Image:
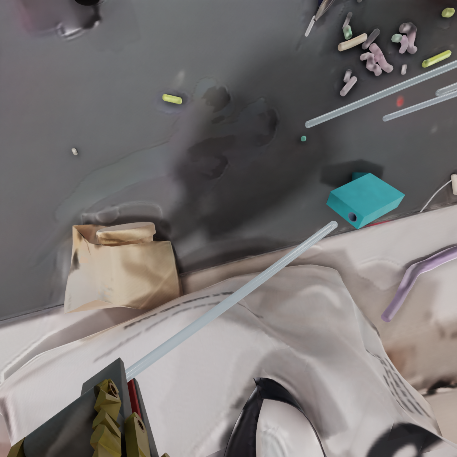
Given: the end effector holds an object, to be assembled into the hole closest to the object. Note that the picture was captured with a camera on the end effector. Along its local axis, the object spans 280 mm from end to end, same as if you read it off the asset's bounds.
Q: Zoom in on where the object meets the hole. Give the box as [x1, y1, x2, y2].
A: [290, 160, 390, 260]
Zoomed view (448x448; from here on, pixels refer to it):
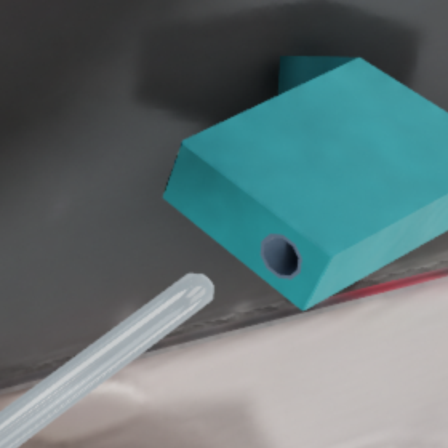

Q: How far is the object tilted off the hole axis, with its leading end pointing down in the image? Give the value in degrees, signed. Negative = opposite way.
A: -7

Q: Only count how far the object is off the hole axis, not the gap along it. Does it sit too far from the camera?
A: Yes.

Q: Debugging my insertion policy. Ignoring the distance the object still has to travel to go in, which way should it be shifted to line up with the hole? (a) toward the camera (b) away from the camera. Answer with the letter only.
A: a

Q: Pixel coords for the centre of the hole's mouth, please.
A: (280, 256)

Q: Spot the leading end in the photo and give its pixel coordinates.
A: (205, 282)

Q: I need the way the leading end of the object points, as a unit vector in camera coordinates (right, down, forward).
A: [0.80, -0.50, 0.34]

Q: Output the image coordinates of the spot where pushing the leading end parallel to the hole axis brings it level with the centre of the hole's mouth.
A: (268, 249)
